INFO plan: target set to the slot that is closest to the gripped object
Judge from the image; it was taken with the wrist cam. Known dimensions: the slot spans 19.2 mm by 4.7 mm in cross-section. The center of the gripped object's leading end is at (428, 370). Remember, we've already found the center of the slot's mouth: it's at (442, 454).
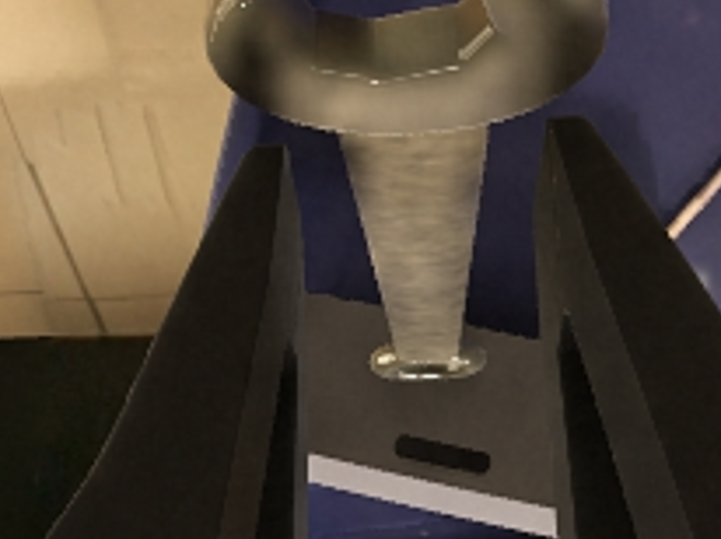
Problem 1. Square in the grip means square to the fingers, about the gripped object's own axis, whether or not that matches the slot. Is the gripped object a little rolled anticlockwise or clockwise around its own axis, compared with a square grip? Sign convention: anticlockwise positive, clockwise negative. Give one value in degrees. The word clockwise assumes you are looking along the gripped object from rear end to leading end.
-0.3

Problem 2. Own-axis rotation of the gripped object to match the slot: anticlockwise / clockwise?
clockwise

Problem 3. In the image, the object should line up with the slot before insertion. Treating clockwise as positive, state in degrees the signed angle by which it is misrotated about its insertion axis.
-15.9°

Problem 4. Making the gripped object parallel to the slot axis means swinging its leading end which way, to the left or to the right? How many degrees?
0.0 deg

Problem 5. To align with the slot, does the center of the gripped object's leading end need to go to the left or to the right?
right

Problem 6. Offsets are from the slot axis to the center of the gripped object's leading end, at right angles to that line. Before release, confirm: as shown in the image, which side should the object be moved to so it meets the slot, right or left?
Right

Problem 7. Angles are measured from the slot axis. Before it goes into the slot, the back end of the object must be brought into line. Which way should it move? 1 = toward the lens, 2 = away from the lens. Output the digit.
2

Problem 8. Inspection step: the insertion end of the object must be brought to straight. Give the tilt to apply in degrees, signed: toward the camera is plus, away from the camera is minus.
13.8°

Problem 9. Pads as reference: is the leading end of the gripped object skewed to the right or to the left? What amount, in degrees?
right, 1.8 deg

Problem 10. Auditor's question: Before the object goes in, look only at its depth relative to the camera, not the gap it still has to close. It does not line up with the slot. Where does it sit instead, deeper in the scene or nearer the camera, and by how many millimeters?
Deeper in the scene, 5 mm

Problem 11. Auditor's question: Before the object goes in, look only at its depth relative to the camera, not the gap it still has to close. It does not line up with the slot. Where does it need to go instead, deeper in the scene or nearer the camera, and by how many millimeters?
Nearer the camera, 5 mm

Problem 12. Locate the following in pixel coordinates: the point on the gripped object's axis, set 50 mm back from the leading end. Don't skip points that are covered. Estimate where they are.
(424, 299)

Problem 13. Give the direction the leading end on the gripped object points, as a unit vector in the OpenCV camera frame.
[0.06, 0.27, 0.96]

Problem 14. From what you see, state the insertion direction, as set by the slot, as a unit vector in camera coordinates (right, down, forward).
[0.07, 0.49, 0.87]

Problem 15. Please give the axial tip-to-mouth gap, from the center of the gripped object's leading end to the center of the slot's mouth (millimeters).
30 mm

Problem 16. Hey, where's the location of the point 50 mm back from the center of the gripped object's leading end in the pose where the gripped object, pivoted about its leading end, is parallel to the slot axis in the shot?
(421, 207)

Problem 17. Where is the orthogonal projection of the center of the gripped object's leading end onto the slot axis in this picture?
(441, 396)

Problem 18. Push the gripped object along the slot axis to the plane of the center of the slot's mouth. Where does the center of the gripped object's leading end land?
(431, 431)
